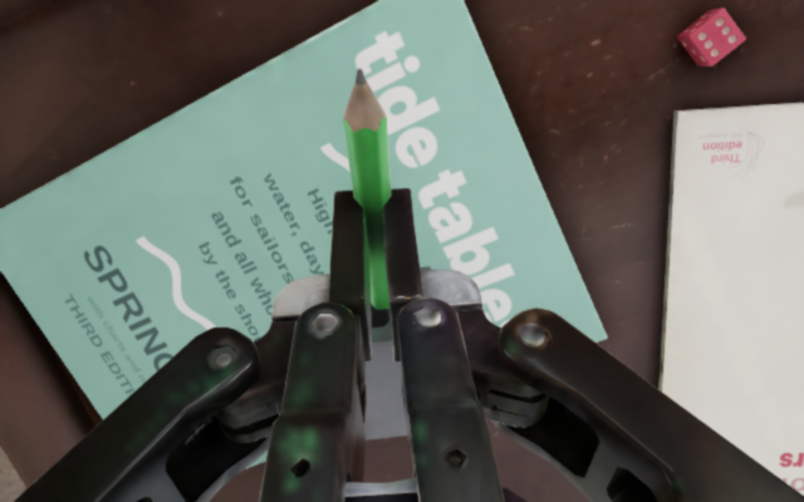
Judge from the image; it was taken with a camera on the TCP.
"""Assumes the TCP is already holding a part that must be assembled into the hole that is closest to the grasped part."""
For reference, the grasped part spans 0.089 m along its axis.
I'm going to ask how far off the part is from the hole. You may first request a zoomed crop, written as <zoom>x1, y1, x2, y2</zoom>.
<zoom>350, 210, 510, 370</zoom>
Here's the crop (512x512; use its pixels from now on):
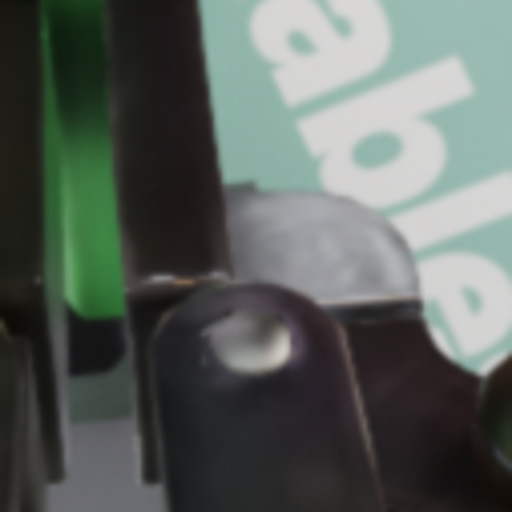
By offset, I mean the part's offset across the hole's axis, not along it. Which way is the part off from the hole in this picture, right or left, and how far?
Right, 3.5 mm
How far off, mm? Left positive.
-3.5 mm
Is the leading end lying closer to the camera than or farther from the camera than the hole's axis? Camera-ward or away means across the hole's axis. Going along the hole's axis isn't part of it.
farther
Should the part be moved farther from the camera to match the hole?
No
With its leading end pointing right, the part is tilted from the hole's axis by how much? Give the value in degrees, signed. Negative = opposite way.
-2
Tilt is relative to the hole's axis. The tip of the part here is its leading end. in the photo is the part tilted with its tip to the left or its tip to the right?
left
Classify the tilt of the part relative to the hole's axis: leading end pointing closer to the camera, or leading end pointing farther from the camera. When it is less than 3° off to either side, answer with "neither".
farther
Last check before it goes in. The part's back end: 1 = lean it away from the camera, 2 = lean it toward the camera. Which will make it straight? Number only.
1
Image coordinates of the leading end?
(104, 282)
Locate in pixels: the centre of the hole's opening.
(77, 334)
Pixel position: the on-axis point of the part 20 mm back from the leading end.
(92, 174)
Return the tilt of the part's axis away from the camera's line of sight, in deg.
28
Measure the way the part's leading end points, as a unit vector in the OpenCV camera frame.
[0.02, 0.54, 0.84]
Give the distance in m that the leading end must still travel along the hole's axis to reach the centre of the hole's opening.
0.0044 m
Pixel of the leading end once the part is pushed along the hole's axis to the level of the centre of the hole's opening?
(110, 314)
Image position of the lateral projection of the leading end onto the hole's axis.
(70, 301)
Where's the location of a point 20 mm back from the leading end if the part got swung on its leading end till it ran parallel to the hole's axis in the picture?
(72, 119)
